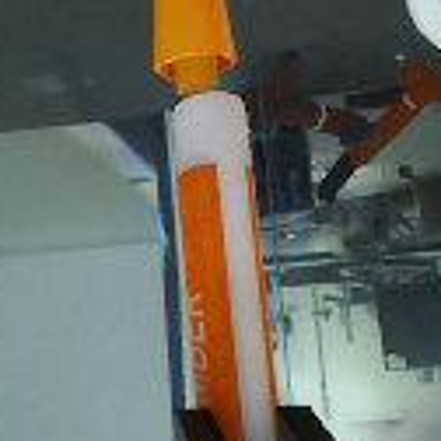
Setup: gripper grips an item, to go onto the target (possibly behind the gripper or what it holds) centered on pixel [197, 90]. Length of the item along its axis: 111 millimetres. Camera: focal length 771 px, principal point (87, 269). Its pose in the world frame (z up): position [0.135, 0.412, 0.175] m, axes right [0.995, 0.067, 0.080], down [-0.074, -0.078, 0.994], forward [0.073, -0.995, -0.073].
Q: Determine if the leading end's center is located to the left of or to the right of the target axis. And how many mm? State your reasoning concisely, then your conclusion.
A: Leading end at (208, 109), target at (197, 90)
Gap along the axis ≈ 5.0 mm
Pushed straight on, it lands at (206, 88)
Its miss has a component of 8.9 px to the right
Scale that way ≈ 4.22 px/mm
Offset = 8.9 / 4.22 = 2.1 mm
So: Right, 2.1 mm
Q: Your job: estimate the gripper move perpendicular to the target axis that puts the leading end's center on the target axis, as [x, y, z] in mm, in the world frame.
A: [-2.0, -0.8, 0.0]
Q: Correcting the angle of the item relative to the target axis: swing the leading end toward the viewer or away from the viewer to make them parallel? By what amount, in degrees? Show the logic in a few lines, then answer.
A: If it were straight, the item would be seen about 75° from end-on
It's seen about 63° from end-on
Its rear end leans 75 - 63 = 12° toward the viewer, so its leading end points away from the viewer
So: Toward, 12°
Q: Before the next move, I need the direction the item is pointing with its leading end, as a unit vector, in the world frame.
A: [0.05, -0.20, -0.98]
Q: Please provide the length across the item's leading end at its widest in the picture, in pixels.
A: 72 px
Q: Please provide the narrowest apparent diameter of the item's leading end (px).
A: 33 px
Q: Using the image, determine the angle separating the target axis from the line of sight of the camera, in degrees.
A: 74°
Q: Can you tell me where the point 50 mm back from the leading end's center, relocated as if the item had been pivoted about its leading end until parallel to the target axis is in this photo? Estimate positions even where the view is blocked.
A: (227, 317)
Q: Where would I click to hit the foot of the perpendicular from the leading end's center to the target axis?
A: (199, 110)
